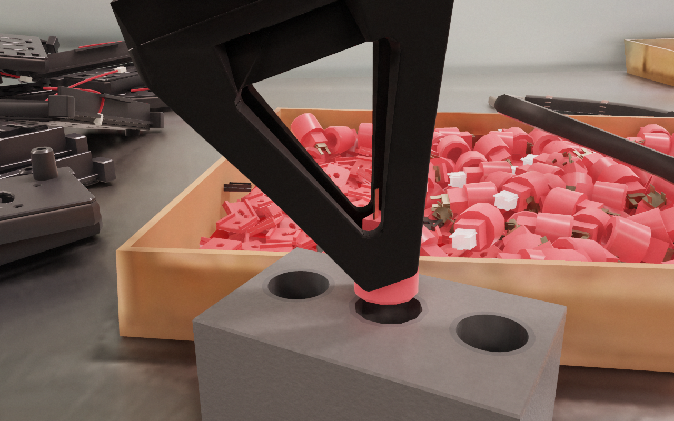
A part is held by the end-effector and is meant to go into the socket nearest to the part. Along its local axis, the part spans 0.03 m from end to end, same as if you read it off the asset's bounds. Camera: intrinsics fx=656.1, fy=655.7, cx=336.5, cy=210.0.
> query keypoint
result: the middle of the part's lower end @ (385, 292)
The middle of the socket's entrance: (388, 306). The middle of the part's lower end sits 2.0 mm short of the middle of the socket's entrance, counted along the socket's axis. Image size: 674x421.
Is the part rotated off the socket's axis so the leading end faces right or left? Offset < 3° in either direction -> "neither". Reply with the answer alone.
neither
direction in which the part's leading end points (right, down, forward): [0.00, 0.96, 0.28]
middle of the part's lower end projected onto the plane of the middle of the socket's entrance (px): (385, 299)
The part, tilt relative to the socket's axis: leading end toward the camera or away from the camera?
toward
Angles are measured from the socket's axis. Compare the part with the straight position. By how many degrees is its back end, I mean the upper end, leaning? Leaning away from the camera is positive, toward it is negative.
+4.8°
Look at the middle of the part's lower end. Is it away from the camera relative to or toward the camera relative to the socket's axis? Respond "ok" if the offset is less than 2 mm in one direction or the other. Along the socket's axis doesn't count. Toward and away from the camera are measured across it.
away
